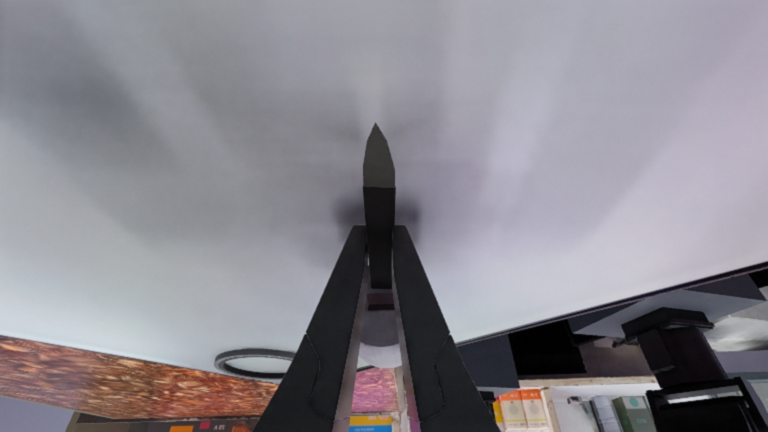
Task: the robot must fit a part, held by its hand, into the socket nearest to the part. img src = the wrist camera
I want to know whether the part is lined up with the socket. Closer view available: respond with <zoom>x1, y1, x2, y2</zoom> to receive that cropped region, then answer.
<zoom>330, 240, 430, 340</zoom>
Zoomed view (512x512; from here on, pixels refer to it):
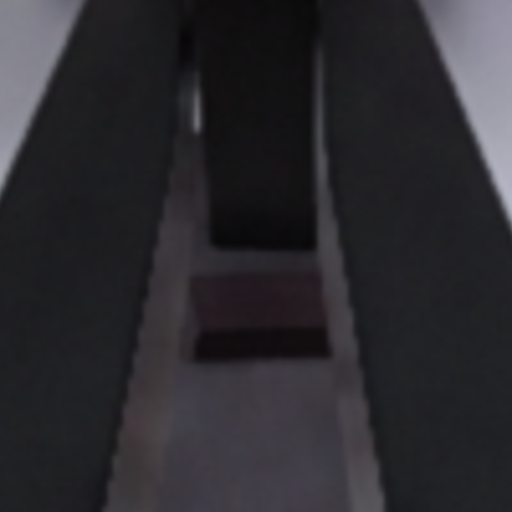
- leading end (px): (264, 242)
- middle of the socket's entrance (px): (267, 315)
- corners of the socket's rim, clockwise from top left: (178, 275), (357, 268), (360, 357), (176, 363)
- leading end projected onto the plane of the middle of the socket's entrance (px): (267, 263)
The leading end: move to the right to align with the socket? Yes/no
no
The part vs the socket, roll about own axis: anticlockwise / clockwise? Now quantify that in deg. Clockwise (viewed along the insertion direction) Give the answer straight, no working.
clockwise, 3°
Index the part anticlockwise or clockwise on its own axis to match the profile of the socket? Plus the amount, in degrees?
anticlockwise, 3°
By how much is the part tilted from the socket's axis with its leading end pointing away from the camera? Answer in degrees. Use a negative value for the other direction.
1
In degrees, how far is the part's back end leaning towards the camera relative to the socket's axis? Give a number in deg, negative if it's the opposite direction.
1
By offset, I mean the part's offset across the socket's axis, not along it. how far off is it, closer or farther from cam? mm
farther, 4.3 mm
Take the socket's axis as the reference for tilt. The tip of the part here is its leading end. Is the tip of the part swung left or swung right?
It's swung left.
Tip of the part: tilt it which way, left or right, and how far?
4° to the right
